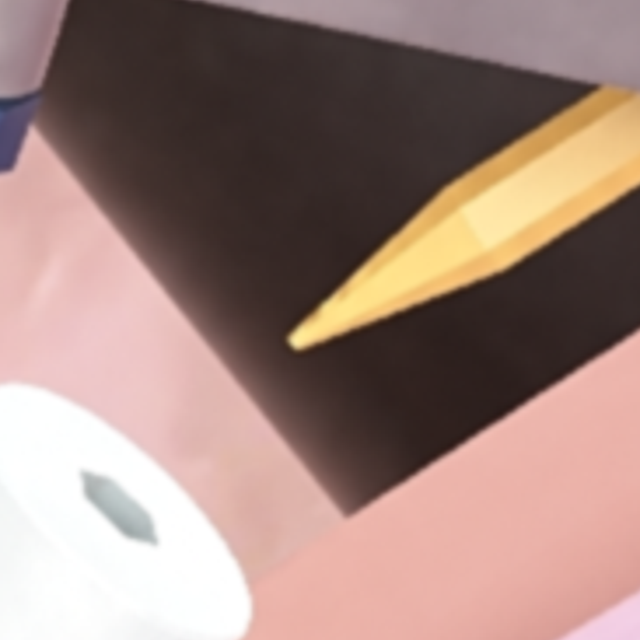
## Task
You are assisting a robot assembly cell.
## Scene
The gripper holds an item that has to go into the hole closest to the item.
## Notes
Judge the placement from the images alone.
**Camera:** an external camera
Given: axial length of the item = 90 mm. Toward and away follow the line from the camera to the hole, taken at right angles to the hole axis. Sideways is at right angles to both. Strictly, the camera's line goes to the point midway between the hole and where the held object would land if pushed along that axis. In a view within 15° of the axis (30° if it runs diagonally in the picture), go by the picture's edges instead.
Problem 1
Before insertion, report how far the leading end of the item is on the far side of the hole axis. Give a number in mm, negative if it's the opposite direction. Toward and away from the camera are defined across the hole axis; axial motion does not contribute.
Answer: -2.6
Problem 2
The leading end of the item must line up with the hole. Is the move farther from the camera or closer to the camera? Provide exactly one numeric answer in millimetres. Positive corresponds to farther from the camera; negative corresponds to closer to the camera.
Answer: 2.6
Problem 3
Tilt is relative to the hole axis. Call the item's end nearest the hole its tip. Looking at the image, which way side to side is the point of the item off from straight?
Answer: Left
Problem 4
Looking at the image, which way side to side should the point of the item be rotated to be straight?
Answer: Right
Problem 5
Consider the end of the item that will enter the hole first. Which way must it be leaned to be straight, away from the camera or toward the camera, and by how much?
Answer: Away from the camera, 7.5°
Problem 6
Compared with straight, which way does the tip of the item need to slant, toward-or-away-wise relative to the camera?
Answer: Away from the camera
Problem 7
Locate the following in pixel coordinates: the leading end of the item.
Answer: (292, 344)
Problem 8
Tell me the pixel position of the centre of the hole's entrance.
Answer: (119, 507)
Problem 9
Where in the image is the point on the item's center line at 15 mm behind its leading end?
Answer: (489, 219)
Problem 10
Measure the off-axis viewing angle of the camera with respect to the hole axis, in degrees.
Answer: 69.8
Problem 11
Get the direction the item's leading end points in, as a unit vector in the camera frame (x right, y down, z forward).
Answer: [-0.82, 0.54, 0.20]
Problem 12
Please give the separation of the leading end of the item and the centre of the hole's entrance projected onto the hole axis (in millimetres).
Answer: 17.3
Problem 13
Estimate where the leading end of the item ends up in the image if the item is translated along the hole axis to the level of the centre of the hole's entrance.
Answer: (121, 527)
